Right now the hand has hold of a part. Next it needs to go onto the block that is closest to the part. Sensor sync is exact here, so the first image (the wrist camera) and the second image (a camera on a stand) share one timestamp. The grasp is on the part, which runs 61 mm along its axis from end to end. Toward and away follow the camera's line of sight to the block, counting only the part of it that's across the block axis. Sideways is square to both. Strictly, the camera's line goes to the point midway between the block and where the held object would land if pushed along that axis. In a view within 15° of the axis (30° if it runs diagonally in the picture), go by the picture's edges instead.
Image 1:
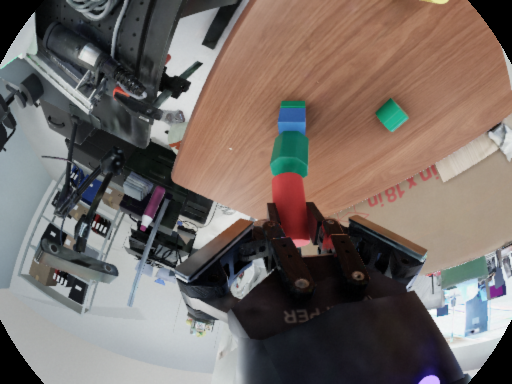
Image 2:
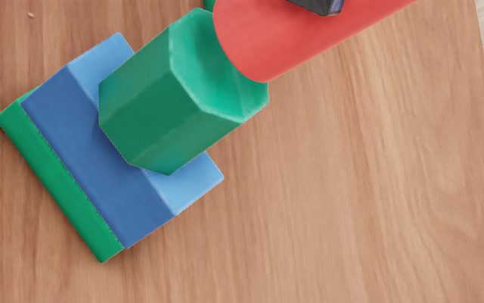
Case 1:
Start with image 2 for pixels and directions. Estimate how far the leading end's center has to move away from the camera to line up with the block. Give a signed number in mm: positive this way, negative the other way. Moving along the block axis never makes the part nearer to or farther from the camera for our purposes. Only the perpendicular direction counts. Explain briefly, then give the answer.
Image 2: leading end at x=245, y=38, block at x=220, y=63
Image 1: leading end at x=287, y=180, block at x=289, y=170
Let g be the gap along the axis, d the offset away from image 2's camera, and s the offset downward in image 2
s ≈ -1.5 mm
In image 2 it looks 10.4 mm out along the axis: 0.75 g + 0.66 d = 10.4
In image 1 it looks -0.7 mm across the axis (right is positive): 0.99 d + 0.15 s = -0.7
Solving: g = 14.3 mm, d = -0.5 mm
=> 0.5
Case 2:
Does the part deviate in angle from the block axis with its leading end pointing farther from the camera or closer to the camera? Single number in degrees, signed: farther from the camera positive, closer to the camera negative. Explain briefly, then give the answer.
If it were straight, the part would be seen about 50° from end-on
It's seen about 59° from end-on
Its tail end leans 59 - 50 = 9° farther from the camera, so its leading end points closer to the camera
=> -9
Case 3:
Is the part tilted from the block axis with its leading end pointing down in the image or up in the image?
up
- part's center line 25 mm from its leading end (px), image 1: x=289, y=204
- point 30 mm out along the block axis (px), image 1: x=286, y=195
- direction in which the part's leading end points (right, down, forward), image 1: [0.00, -0.88, 0.47]
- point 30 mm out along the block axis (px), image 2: x=280, y=17
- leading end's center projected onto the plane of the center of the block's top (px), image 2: x=216, y=60
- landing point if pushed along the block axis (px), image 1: x=288, y=169
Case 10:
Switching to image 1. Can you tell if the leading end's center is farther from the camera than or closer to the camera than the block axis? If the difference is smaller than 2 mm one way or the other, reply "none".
none
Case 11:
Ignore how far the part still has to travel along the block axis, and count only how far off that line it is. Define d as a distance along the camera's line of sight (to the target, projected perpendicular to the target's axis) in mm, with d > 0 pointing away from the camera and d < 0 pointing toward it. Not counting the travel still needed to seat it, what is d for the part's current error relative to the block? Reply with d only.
-1.5
